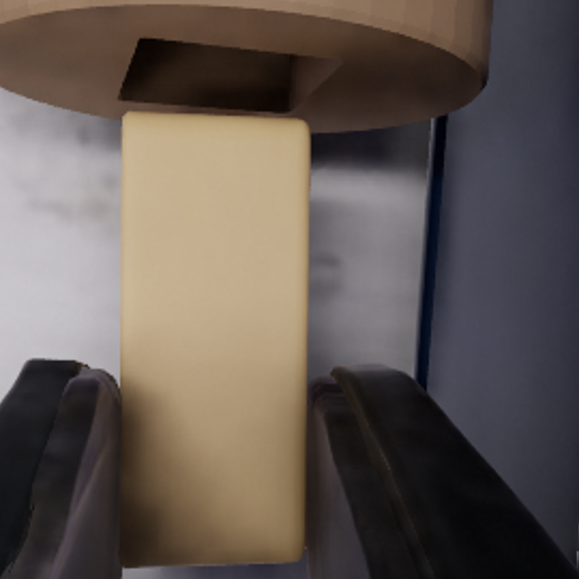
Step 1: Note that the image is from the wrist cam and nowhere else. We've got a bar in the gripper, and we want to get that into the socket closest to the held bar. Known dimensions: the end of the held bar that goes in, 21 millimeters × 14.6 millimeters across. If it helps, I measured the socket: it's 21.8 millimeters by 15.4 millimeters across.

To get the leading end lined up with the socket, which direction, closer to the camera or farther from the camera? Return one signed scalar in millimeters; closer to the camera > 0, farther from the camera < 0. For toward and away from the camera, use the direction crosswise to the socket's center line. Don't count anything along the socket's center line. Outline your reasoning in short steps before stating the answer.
Leading end at (219, 128), socket at (221, 81)
Gap along the axis ≈ 3.0 mm
Pushed straight in, it lands at (221, 92)
Its miss has a component of 11.0 px farther from the camera
Scale that way ≈ 2.82 px/mm
Offset = 11.0 / 2.82 = 3.9 mm
Final answer: 3.9
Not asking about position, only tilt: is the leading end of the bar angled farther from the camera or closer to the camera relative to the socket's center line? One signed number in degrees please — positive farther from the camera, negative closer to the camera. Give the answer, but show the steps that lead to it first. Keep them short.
If it were straight, the bar would be seen about 79° from end-on
It's seen about 81° from end-on
Its rear end leans 81 - 79 = 2° farther from the camera, so its leading end points closer to the camera
Final answer: -2
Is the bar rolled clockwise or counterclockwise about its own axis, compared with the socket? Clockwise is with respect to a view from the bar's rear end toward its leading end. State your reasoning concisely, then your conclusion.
Across its leading end, its midline runs from (133, 129) to (305, 127)
Matched to the socket, that would run from (133, 126) to (303, 130)
So it's rolled about 10° counterclockwise
Final answer: counterclockwise
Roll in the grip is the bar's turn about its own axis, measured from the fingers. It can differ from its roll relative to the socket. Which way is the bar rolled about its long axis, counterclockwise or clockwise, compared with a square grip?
counterclockwise
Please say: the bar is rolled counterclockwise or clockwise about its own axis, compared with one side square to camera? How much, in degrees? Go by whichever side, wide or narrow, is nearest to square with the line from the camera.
counterclockwise, 1°
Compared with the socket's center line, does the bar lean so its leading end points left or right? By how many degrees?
left, 4°
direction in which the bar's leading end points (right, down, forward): [0.00, -1.00, -0.03]
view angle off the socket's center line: 77°
